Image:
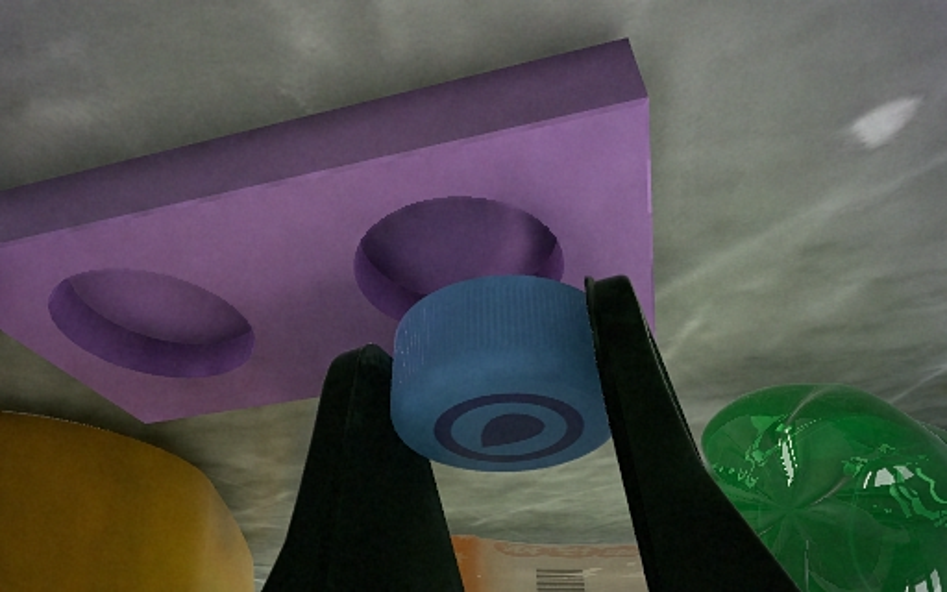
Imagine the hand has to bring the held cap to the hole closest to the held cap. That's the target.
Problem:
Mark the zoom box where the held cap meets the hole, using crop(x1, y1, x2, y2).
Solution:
crop(170, 2, 760, 592)
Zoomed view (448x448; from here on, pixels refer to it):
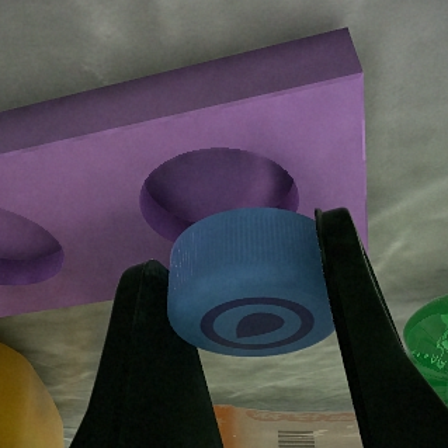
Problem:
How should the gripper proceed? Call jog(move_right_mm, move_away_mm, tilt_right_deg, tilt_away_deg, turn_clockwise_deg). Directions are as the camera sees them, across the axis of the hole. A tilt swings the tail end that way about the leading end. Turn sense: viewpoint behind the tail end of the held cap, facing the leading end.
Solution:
jog(-6.6, 0.4, 1, 1, 0)
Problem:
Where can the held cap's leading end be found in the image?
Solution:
[253, 261]
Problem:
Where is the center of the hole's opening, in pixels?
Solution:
[219, 206]
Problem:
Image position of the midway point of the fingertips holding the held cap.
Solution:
[258, 278]
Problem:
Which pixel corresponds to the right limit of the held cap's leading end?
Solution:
[336, 258]
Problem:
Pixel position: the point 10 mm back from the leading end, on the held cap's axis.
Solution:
[255, 305]
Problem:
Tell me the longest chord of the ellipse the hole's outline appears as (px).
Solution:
159
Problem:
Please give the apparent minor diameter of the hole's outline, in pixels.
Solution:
104
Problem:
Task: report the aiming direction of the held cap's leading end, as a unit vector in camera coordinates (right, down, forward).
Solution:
[-0.01, -0.78, 0.63]
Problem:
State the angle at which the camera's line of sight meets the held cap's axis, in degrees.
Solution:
56
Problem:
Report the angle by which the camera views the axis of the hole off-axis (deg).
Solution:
50
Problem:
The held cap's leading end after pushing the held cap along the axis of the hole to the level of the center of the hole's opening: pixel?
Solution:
[249, 204]
